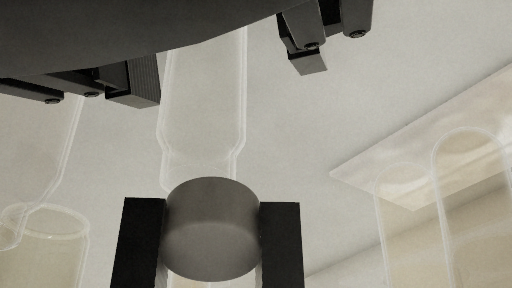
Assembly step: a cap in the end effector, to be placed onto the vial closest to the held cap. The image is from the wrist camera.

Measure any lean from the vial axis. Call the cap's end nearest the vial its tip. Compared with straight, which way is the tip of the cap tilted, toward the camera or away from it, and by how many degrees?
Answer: Away from the camera, 13°
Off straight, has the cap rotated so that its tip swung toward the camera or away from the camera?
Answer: Away from the camera
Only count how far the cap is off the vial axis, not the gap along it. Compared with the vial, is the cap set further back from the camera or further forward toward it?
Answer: Further back
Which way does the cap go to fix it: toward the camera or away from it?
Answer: Toward the camera, 2.2 mm.
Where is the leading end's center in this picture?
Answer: (213, 207)
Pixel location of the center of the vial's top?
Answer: (197, 189)
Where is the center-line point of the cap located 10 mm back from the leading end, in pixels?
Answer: (210, 246)
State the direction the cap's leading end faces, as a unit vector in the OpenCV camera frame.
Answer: [-0.01, -0.68, 0.74]
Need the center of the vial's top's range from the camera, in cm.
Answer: 10.3 cm
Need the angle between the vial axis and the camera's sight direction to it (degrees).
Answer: 61°
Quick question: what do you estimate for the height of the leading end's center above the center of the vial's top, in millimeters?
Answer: 3.0 mm
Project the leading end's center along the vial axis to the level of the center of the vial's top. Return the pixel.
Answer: (213, 195)
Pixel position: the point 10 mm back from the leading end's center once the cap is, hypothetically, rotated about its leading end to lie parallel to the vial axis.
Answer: (210, 251)
